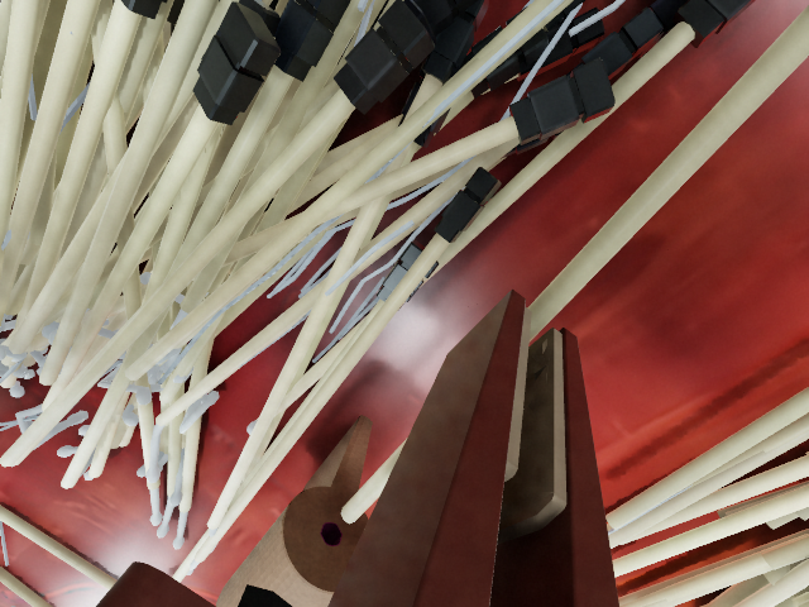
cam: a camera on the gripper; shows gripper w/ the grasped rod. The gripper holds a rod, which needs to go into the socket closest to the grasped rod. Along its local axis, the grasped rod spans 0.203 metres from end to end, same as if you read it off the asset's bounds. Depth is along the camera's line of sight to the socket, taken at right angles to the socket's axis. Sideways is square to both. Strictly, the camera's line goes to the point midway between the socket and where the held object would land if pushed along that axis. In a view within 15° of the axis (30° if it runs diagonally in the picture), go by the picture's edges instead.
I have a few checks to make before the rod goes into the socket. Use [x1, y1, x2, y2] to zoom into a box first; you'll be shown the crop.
[290, 450, 420, 580]
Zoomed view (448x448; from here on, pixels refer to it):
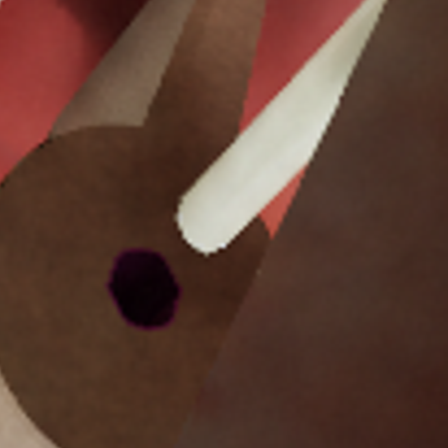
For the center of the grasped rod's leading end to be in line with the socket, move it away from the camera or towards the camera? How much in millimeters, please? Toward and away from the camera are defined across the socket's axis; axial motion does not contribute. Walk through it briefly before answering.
Leading end at (203, 221), socket at (144, 288)
Gap along the axis ≈ 6.8 mm
Pushed straight in, it lands at (164, 265)
Its miss has a component of 29.5 px away from the camera
Scale that way ≈ 10.48 px/mm
Offset = 29.5 / 10.48 = 2.8 mm
Final answer: Towards, 2.8 mm
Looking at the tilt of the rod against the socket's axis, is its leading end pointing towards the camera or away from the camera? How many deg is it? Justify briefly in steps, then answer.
If it were straight, the rod would be seen about 42° from end-on
It's seen about 42° from end-on
Its rear end leans 42 - 42 = 0°
Final answer: 0°
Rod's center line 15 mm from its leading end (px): (300, 120)
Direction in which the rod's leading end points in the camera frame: [-0.56, 0.74, 0.38]
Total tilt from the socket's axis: 1°
